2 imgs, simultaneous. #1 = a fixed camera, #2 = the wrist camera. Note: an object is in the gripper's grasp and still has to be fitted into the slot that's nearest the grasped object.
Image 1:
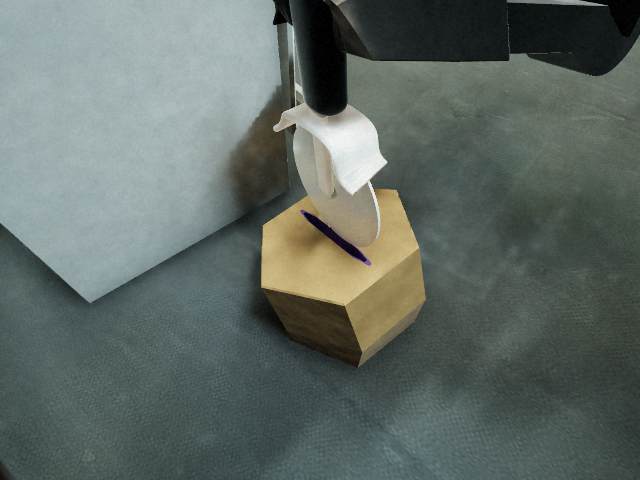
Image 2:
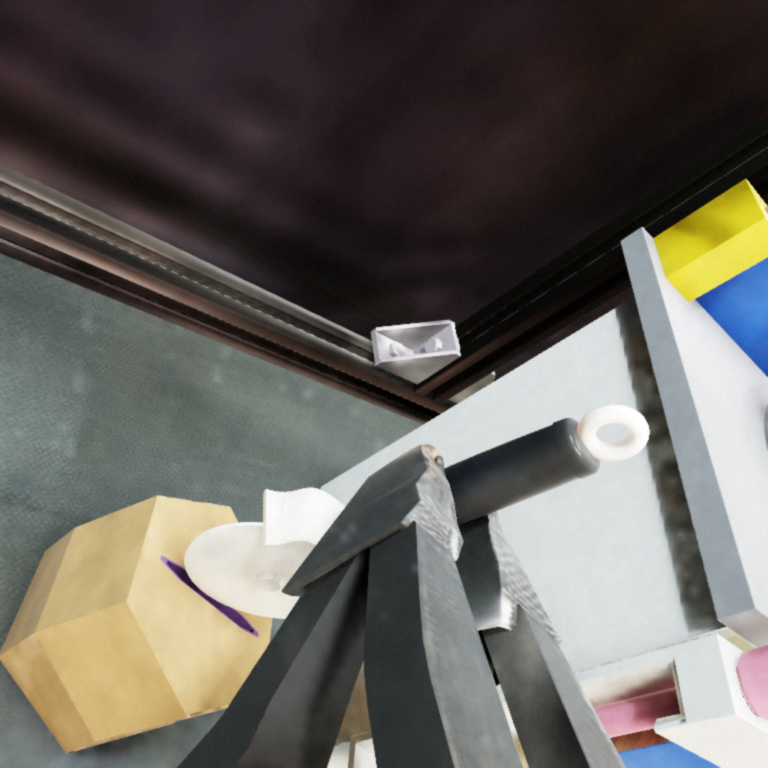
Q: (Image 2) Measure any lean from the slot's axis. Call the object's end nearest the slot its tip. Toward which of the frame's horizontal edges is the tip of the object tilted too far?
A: Toward the bottom edge

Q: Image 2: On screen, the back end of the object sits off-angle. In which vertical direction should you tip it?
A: Down

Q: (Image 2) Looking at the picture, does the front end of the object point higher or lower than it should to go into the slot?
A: lower

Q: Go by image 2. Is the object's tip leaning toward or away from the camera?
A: It's leaning away from the camera.

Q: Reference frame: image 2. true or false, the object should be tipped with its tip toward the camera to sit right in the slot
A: true

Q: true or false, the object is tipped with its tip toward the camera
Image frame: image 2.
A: false

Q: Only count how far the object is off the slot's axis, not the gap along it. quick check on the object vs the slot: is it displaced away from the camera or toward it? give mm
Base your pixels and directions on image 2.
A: toward the camera, 2.2 mm
